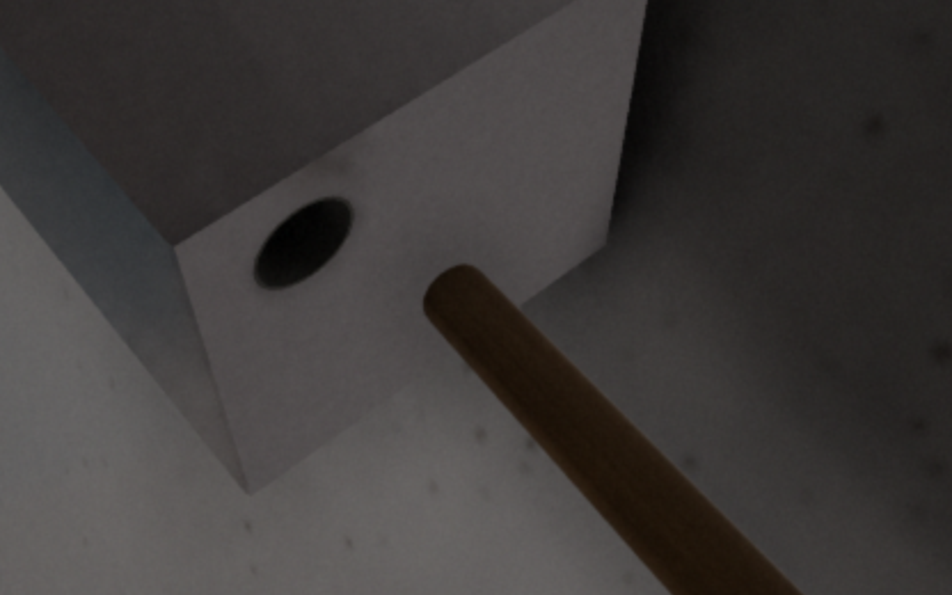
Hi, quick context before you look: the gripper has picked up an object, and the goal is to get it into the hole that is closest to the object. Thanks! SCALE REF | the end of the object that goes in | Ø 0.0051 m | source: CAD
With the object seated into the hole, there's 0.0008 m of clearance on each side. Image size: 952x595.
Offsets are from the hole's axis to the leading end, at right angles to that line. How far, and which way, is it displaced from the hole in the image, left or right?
4.4 mm right
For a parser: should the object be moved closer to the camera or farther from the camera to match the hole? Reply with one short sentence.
It should be moved closer to the camera.
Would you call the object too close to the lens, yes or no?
No
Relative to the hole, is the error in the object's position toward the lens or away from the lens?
Away from the lens
